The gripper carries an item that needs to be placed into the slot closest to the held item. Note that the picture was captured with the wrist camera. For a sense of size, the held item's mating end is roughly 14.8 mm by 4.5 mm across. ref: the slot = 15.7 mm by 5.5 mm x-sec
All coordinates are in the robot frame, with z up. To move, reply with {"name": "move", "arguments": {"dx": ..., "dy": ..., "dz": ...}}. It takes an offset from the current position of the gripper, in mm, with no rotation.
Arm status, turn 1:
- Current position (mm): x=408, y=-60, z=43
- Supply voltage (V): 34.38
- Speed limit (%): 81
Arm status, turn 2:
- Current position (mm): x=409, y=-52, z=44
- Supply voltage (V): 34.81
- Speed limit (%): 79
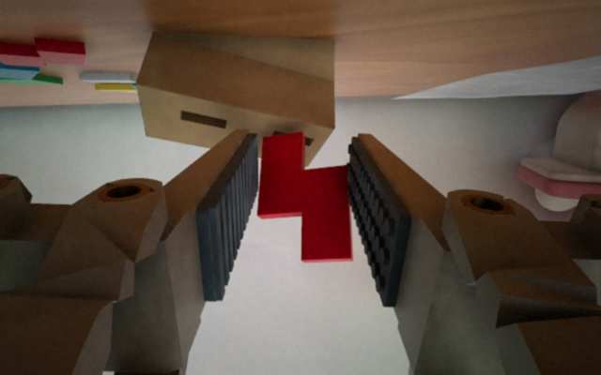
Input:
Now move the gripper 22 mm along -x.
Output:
{"name": "move", "arguments": {"dx": -22, "dy": 0, "dz": 0}}

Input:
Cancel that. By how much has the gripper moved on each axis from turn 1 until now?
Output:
x=1, y=8, z=1
